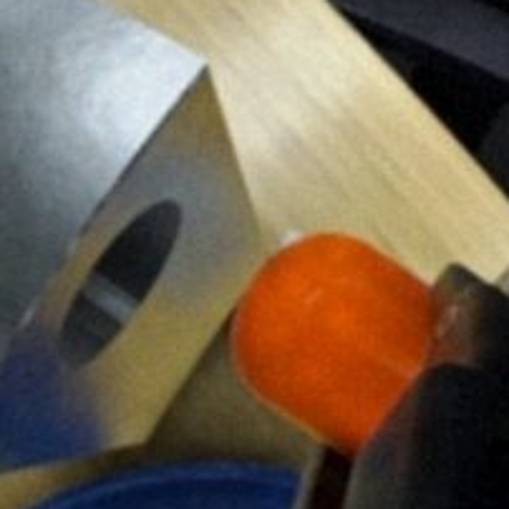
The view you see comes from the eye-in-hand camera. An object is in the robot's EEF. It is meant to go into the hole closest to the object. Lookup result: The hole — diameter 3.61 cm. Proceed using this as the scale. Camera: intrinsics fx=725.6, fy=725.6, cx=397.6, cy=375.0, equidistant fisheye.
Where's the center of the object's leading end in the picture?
(253, 280)
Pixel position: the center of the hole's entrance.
(120, 287)
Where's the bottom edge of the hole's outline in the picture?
(67, 371)
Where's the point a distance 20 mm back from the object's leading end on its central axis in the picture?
(350, 346)
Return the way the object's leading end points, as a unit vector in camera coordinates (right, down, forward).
[-0.83, -0.56, -0.10]
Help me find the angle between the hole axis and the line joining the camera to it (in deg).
71.9
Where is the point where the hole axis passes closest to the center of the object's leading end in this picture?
(210, 349)
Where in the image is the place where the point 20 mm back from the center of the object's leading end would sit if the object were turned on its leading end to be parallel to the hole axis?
(350, 345)
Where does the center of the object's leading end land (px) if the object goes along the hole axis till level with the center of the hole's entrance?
(160, 218)
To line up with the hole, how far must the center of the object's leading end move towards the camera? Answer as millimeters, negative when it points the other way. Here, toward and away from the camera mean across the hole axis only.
-3
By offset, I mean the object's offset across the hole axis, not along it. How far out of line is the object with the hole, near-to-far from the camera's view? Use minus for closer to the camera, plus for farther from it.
-3 mm
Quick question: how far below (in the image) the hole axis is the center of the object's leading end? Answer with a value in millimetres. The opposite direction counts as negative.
-14
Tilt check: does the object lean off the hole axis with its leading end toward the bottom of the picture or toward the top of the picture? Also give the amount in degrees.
0.2 degrees up
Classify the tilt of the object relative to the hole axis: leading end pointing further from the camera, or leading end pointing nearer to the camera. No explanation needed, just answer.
nearer
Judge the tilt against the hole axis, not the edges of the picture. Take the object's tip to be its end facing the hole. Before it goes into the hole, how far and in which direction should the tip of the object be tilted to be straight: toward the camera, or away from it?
1.7° away from the camera
